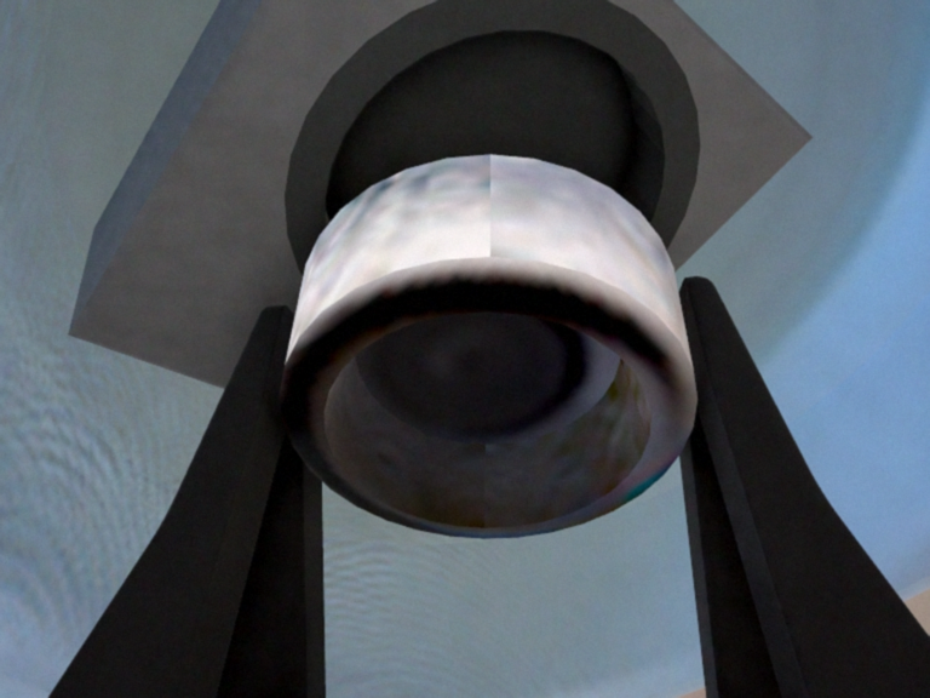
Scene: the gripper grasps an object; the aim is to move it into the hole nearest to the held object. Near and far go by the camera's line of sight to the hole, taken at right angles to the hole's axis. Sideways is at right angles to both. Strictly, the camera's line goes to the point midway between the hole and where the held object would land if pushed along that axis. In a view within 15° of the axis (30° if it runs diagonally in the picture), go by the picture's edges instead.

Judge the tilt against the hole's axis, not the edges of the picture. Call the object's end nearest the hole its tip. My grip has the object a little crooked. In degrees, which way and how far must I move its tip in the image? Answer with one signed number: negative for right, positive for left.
13.6°

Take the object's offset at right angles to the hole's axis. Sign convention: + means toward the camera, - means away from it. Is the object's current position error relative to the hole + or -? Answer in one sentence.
The error is -.

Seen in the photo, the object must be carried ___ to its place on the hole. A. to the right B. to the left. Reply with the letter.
A

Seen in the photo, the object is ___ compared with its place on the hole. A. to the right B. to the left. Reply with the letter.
B

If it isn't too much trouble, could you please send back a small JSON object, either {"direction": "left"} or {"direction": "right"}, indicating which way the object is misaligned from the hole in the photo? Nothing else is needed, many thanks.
{"direction": "left"}
